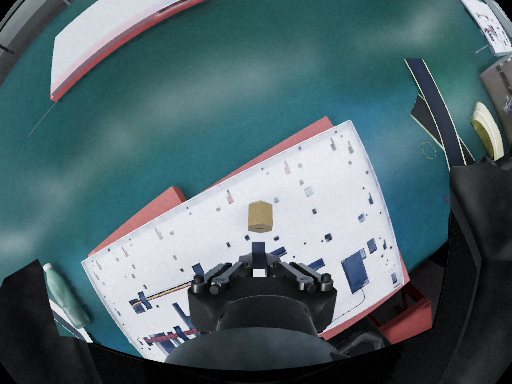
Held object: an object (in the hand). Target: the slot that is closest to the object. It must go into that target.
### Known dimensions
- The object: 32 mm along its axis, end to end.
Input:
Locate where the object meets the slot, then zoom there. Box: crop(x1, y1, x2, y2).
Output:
crop(190, 200, 290, 300)
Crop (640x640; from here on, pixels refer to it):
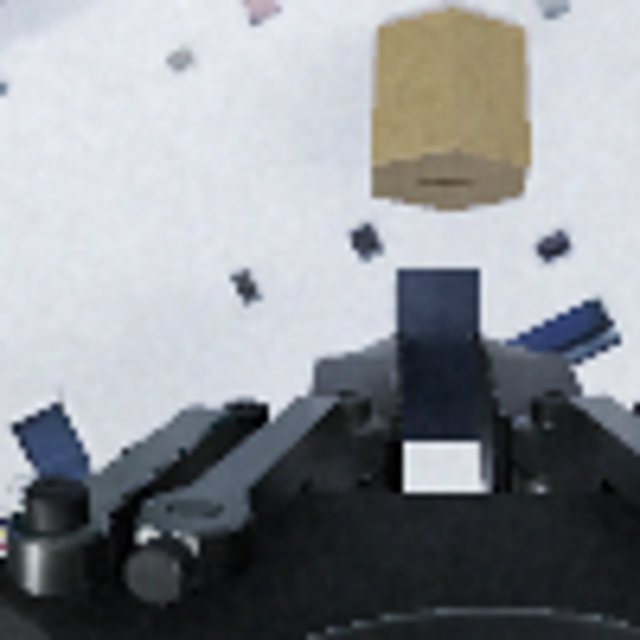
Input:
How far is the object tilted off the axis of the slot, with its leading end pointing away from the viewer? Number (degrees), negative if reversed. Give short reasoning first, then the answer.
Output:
If it were straight, the object would be seen about 72° from end-on
It's seen about 77° from end-on
Its back end leans 77 - 72 = 5° away from the viewer, so its leading end points toward the viewer
Final answer: -5
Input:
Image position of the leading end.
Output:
x=437, y=266
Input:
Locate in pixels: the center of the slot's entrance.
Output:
x=449, y=183
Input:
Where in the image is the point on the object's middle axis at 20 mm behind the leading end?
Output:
x=437, y=377
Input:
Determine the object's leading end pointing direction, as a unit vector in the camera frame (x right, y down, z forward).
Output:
[0.01, -0.89, 0.45]
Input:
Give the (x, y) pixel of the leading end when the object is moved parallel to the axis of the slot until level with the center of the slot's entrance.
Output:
x=438, y=179
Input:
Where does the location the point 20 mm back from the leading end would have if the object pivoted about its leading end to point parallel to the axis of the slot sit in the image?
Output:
x=436, y=375
